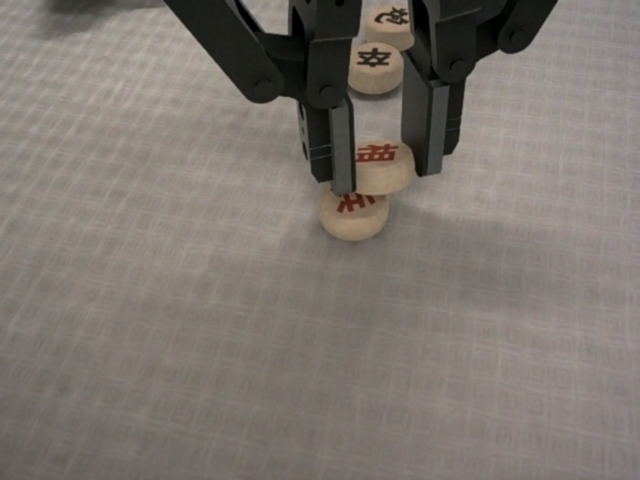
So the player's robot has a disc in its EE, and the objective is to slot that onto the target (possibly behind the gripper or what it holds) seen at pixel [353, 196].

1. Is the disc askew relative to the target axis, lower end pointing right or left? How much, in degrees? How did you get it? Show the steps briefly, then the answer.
Lower end at (379, 181)
10 mm back along its center line: (377, 154)
If it were straight, that would be at (379, 159)
The difference has a component of 2.5 px left
At about 3.0 px/mm, that's 2.5 / 3.0 = 0.8 mm
Its rear end leans asin(0.8 / 10) = 5° that way, so its lower end points right
Answer: 5° right
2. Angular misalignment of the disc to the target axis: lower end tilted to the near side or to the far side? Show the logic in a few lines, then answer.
Lower end at (379, 181)
10 mm back along its center line: (377, 154)
If it were straight, that would be at (379, 159)
The difference has a component of 6.0 px to the far side
At about 2.0 px/mm, that's 6.0 / 2.0 = 3.0 mm
Its rear end leans asin(3.0 / 10) = 17° that way, so its lower end points to the near side
Answer: Near side
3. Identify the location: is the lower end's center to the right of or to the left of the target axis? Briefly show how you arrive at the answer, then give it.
Lower end at (379, 181), target at (353, 196)
Gap along the axis ≈ 4.6 mm
Pushed straight on, it lands at (379, 191)
Its miss has a component of 26.8 px right
Scale that way ≈ 2.9 px/mm
Offset = 26.8 / 2.9 = 9.2 mm
Answer: Right
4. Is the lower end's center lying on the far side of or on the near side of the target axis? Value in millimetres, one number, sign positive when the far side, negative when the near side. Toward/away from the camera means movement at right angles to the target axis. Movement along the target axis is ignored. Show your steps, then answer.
Lower end at (379, 181), target at (353, 196)
Gap along the axis ≈ 4.6 mm
Pushed straight on, it lands at (379, 191)
Its miss has a component of 4.8 px to the far side
Scale that way ≈ 2.02 px/mm
Offset = 4.8 / 2.02 = 2.4 mm
Answer: +2.4
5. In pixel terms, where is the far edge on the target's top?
(353, 173)
